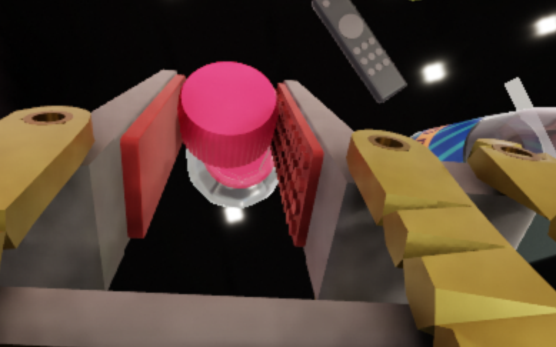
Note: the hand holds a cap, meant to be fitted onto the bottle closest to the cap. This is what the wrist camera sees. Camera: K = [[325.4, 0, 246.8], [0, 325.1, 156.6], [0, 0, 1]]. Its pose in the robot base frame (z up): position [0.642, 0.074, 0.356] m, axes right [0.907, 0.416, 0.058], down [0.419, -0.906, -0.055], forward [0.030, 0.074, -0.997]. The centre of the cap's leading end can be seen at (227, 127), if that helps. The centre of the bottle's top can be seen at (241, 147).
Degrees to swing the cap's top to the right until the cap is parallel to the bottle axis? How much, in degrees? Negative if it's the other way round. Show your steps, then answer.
Leading end at (227, 127)
10 mm back along its center line: (228, 108)
If it were straight, that would be at (227, 122)
The difference has a component of 1.0 px to the right
At about 3.33 px/mm, that's 1.0 / 3.33 = 0.3 mm
Its top leans asin(0.3 / 10) = 2° that way, so its leading end points to the left
Final answer: -2
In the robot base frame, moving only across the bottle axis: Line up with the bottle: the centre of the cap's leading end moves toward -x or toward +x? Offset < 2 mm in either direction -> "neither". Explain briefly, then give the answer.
Move to the right ≈ 5.1 mm, along [0.91, 0.42, 0.00]
Move toward the bottom of the picture ≈ 5.2 mm, along [0.42, -0.91, 0.00]
x: 5.1 × 0.91 + 5.2 × 0.42 = 6.8 mm
Final answer: +x
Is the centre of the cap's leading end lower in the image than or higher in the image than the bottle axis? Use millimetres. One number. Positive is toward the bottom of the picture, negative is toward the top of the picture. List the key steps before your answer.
Leading end at (227, 127), bottle at (241, 147)
Gap along the axis ≈ 13.6 mm
Pushed straight on, it lands at (227, 133)
Its miss has a component of 14.0 px toward the top of the picture
Scale that way ≈ 2.68 px/mm
Offset = 14.0 / 2.68 = 5.2 mm
Final answer: -5.2
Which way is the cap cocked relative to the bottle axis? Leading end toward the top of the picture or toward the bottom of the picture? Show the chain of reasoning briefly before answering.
Leading end at (227, 127)
10 mm back along its center line: (228, 108)
If it were straight, that would be at (227, 122)
The difference has a component of 14.7 px toward the top of the picture
At about 3.29 px/mm, that's 14.7 / 3.29 = 4.5 mm
Its top leans asin(4.5 / 10) = 27° that way, so its leading end points toward the bottom of the picture
Final answer: Down
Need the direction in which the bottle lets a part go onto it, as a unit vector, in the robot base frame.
[0.00, 0.00, -1.00]
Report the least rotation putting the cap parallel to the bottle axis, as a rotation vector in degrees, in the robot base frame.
[25, 9, 0]
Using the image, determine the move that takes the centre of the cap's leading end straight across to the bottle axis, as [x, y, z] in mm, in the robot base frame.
[6.8, -2.6, 0.0]
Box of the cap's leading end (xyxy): [180, 92, 272, 168]
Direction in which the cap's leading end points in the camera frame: [-0.08, 0.50, 0.86]
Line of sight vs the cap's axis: 35 degrees
